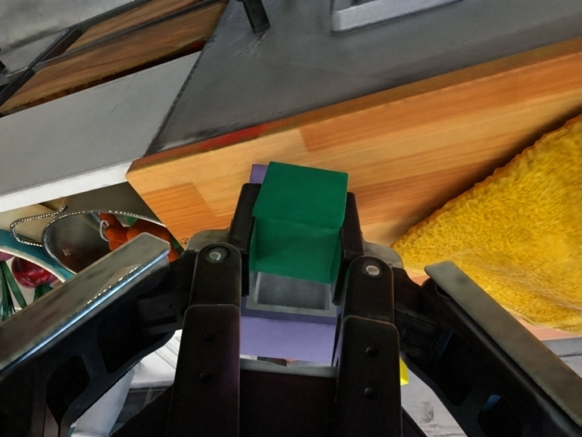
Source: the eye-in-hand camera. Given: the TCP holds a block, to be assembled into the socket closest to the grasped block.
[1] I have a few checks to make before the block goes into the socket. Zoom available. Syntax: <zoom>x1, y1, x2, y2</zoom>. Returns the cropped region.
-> <zoom>160, 140, 370, 350</zoom>
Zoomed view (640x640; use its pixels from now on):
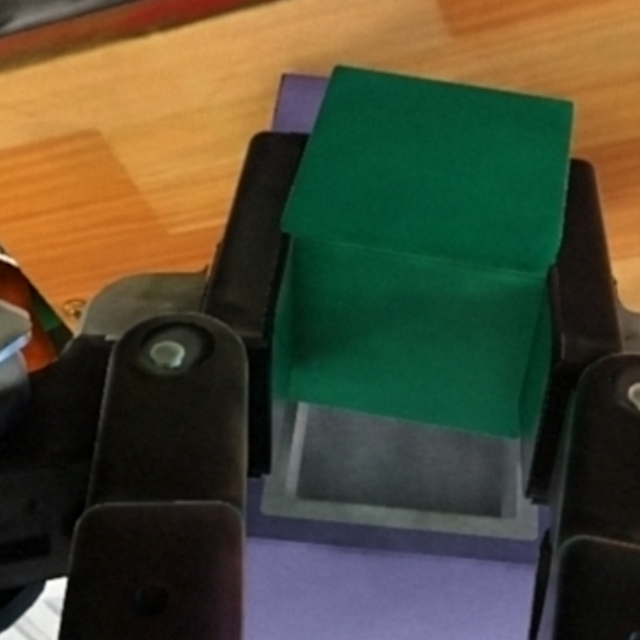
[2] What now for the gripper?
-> Roll the block 6° counterclockwise, as seen from its rear end. Move the block 1.8 mm towards the camera. Then guide it straight in.
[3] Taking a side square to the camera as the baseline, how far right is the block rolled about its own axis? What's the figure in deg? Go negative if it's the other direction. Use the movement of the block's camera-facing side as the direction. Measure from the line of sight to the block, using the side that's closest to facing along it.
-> -4
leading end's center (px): (417, 330)
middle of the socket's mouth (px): (408, 412)
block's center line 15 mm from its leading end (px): (426, 248)
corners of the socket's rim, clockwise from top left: (312, 317), (518, 337), (516, 519), (283, 497)
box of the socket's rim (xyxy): [283, 317, 518, 519]
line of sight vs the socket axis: 35°
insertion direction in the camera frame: [-0.06, 0.68, 0.73]
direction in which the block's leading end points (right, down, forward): [-0.06, 0.70, 0.72]
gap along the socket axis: 15.7 mm
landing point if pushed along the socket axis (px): (409, 402)
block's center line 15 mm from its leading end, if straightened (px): (426, 250)
